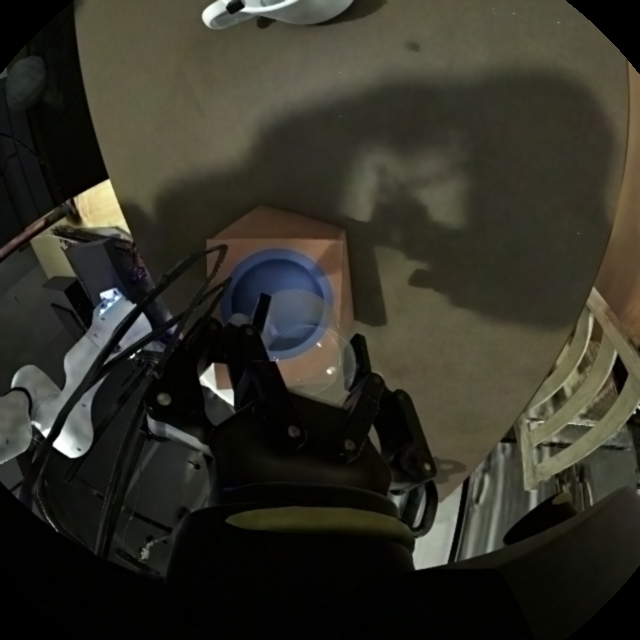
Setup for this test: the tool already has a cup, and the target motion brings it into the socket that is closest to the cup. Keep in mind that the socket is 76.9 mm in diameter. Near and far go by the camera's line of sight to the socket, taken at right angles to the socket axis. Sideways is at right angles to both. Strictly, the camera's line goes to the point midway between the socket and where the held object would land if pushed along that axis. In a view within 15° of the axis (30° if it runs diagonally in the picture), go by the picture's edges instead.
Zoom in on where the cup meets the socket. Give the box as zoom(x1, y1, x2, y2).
zoom(140, 160, 410, 430)
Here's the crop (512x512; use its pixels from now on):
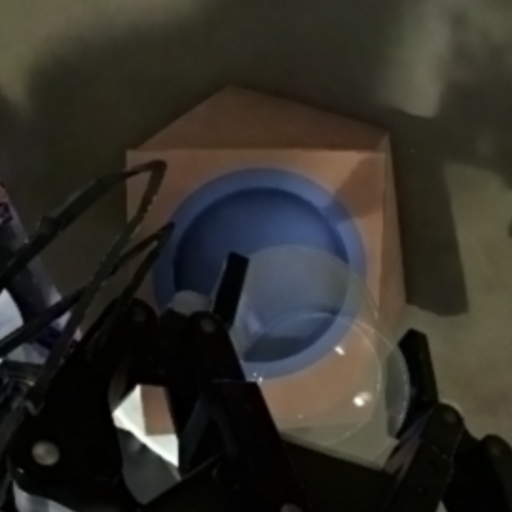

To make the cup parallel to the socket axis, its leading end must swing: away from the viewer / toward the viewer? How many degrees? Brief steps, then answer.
If it were straight, the cup would be seen about 20° from end-on
It's seen about 14° from end-on
Its tail end leans 20 - 14 = 6° toward the viewer, so its leading end points away from the viewer
So: toward, 6°

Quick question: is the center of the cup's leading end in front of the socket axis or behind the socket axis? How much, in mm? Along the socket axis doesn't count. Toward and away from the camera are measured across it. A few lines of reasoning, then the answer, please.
Leading end at (291, 334), socket at (261, 278)
Gap along the axis ≈ 8.2 mm
Pushed straight in, it lands at (288, 328)
Its miss has a component of 57.3 px away from the viewer
Scale that way ≈ 2.22 px/mm
Offset = 57.3 / 2.22 = 25.8 mm
So: behind, 25.8 mm
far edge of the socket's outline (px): (299, 353)
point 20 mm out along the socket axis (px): (266, 288)
